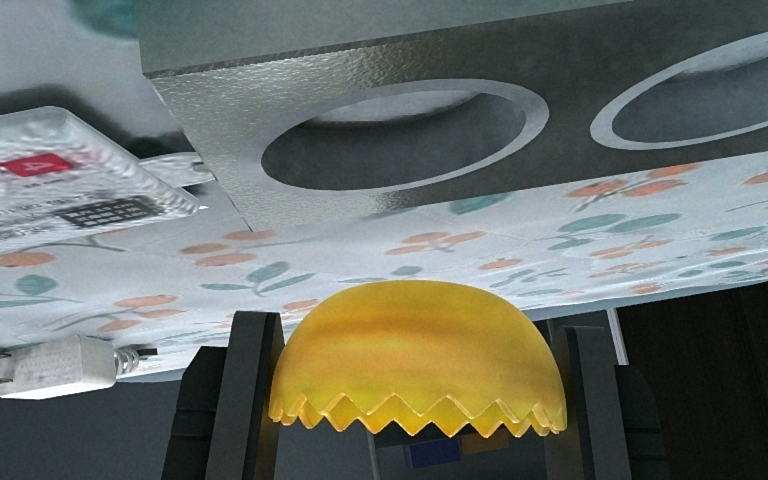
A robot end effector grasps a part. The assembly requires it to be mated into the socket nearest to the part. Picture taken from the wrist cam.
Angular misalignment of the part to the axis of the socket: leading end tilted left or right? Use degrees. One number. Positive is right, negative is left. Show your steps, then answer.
Leading end at (419, 295)
20 mm back along its center line: (415, 417)
If it were straight, that would be at (440, 416)
The difference has a component of 24.4 px left
At about 6.22 px/mm, that's 24.4 / 6.22 = 3.9 mm
Its back end leans asin(3.9 / 20) = 11° that way, so its leading end points right
So: 11
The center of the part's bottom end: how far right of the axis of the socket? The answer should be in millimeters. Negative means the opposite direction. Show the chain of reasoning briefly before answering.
Leading end at (419, 295), socket at (394, 147)
Gap along the axis ≈ 27.0 mm
Pushed straight in, it lands at (392, 144)
Its miss has a component of 0.8 px left
Scale that way ≈ 5.68 px/mm
Offset = 0.8 / 5.68 = 0.1 mm
So: -0.1
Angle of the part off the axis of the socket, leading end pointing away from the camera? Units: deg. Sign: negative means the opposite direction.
6
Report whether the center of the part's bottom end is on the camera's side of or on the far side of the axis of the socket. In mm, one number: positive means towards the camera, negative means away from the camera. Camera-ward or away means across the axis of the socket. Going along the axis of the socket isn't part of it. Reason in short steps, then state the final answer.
Leading end at (419, 295), socket at (394, 147)
Gap along the axis ≈ 27.0 mm
Pushed straight in, it lands at (392, 144)
Its miss has a component of 3.9 px towards the camera
Scale that way ≈ 1.87 px/mm
Offset = 3.9 / 1.87 = 2.1 mm
So: 2.1
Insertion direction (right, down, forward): [-0.16, -0.96, 0.22]
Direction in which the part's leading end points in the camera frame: [0.04, -0.95, 0.30]
